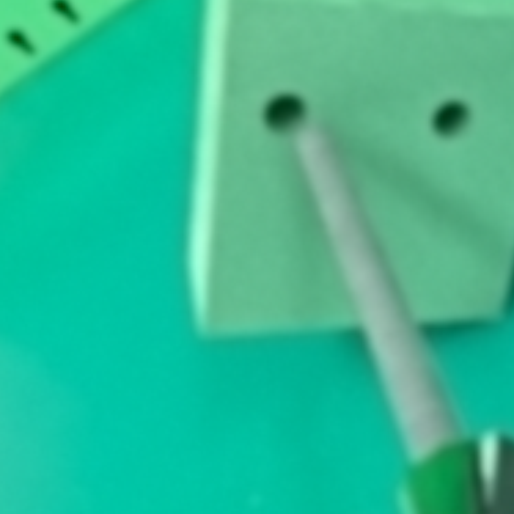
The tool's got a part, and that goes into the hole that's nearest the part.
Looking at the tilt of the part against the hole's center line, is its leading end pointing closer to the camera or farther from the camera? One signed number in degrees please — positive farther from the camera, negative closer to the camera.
-6

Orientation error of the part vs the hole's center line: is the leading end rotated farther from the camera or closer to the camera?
closer
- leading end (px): (312, 132)
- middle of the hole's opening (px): (286, 114)
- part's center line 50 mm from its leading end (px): (370, 276)
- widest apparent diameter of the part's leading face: 30 px
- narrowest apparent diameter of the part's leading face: 24 px
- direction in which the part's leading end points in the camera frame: [-0.34, -0.52, 0.78]
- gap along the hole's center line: 11.8 mm
